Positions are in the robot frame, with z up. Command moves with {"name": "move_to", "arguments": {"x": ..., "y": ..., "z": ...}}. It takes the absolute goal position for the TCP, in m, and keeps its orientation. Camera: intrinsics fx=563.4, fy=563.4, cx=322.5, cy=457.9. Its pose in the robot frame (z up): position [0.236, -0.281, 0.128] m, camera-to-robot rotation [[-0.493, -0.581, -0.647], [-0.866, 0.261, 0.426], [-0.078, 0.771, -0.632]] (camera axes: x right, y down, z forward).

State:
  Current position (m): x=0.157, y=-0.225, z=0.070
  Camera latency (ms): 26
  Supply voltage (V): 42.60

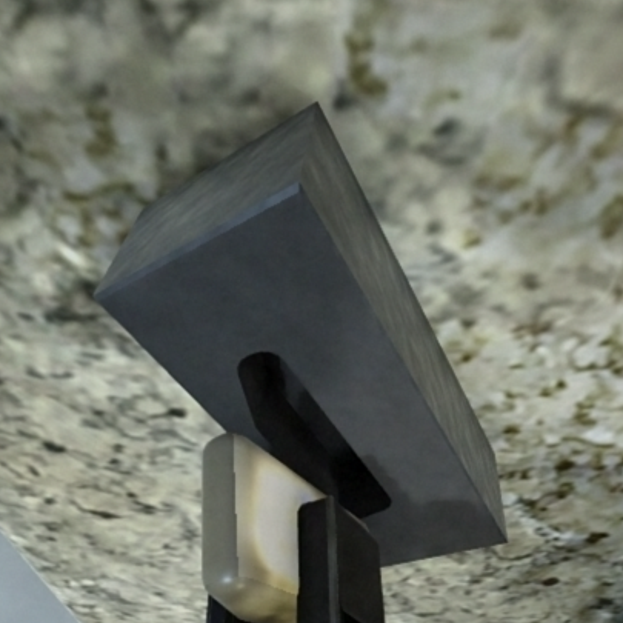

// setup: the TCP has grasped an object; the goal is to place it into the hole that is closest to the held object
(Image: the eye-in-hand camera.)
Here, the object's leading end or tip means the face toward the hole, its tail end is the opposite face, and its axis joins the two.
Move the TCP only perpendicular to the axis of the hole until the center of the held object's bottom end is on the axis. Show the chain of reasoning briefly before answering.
Now at x=0.157, y=-0.225, z=0.070
Move by x=-0.002, y=-0.004, z=0.000
x: 0.157 - 0.002 = 0.155
y: -0.225 - 0.004 = -0.229
z: 0.070 + 0.000 = 0.070
So: {"name": "move_to", "arguments": {"x": 0.155, "y": -0.229, "z": 0.070}}
